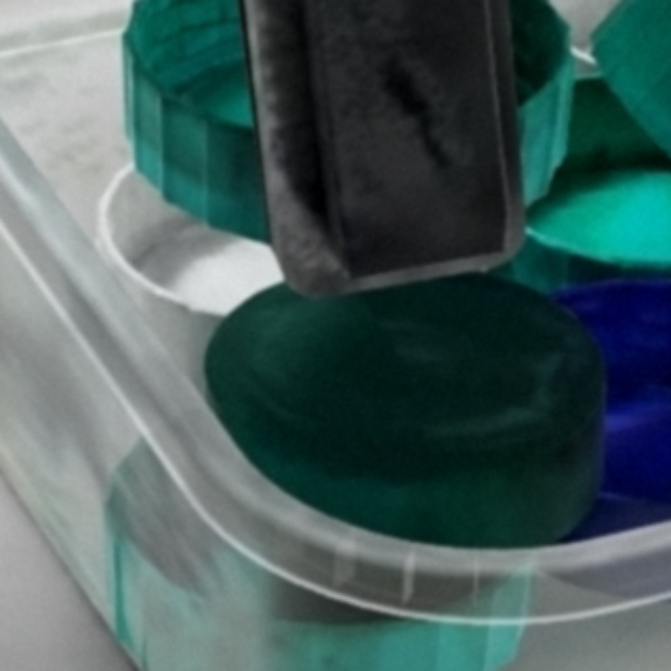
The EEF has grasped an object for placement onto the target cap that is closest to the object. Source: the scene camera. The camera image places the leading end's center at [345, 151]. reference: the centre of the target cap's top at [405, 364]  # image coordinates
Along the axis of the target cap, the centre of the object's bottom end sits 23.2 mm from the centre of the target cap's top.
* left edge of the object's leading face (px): [125, 142]
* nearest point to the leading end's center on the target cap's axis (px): [414, 150]
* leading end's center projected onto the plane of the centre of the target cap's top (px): [337, 365]
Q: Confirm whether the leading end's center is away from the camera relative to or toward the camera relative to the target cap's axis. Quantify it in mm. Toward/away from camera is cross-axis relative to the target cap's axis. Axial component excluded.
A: toward, 0.6 mm
